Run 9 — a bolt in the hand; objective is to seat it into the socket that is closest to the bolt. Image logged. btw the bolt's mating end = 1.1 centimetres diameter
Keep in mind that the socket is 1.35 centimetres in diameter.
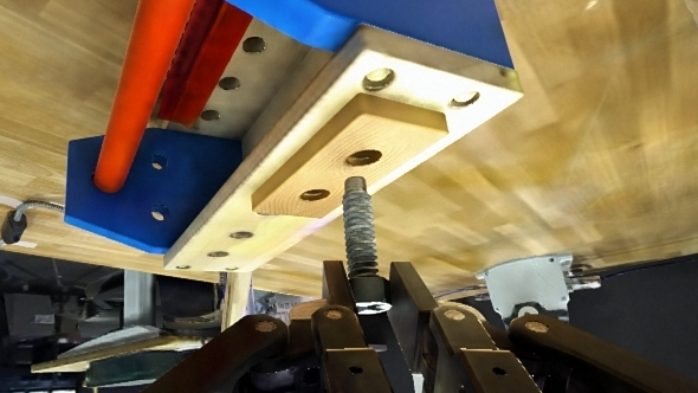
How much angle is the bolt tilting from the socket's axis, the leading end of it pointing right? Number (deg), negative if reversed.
3

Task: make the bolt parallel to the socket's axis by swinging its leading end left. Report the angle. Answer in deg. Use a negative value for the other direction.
3

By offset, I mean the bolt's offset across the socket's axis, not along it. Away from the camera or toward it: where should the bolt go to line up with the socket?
Toward it

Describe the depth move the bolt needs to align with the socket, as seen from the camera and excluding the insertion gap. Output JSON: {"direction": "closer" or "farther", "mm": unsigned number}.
{"direction": "closer", "mm": 5.3}

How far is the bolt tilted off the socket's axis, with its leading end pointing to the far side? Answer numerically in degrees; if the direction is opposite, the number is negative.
3

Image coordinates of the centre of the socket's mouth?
(364, 158)

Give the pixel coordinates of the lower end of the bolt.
(354, 180)

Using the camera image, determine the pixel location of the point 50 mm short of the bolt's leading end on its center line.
(366, 306)

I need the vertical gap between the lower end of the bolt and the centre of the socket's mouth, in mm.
5.9 mm

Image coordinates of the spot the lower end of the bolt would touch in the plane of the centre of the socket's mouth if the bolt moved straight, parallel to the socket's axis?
(352, 166)

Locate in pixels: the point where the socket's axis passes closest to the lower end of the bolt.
(366, 172)

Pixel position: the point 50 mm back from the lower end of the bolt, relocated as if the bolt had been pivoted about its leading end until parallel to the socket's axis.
(374, 306)

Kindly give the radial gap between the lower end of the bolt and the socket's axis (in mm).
7.2 mm
